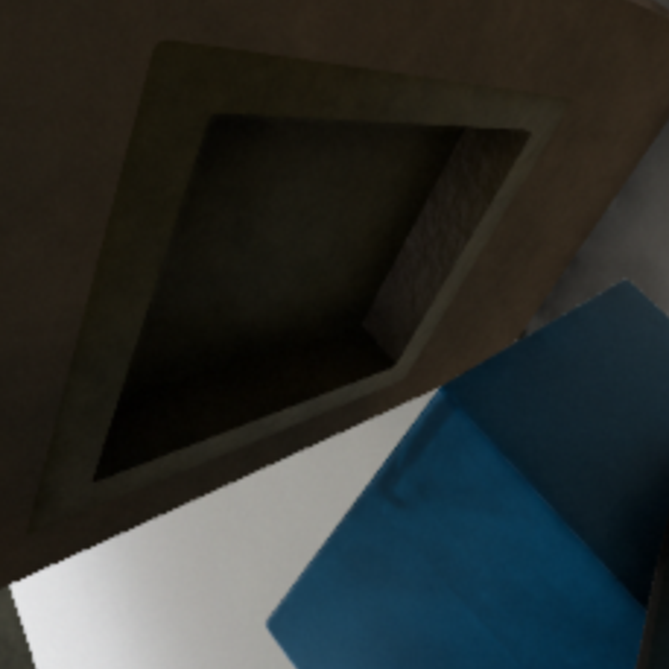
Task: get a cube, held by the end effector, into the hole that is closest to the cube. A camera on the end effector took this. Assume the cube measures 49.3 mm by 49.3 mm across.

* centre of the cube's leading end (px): [461, 432]
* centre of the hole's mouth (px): [337, 287]
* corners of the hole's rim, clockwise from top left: [210, 112], [533, 130], [395, 366], [91, 483]
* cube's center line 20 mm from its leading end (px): [561, 542]
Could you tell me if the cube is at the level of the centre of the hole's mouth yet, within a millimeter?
no
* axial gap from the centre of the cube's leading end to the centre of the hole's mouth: 23.8 mm
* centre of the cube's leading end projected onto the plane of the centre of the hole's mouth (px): [361, 320]
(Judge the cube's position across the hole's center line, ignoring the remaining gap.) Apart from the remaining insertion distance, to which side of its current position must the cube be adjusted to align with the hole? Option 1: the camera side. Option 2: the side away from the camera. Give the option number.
1
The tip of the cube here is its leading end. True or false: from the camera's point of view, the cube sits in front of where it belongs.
False
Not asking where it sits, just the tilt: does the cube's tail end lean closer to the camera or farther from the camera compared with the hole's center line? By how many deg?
5° farther
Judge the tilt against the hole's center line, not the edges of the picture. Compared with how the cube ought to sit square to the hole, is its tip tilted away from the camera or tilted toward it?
Toward it
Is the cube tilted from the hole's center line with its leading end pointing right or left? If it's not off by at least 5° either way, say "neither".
neither
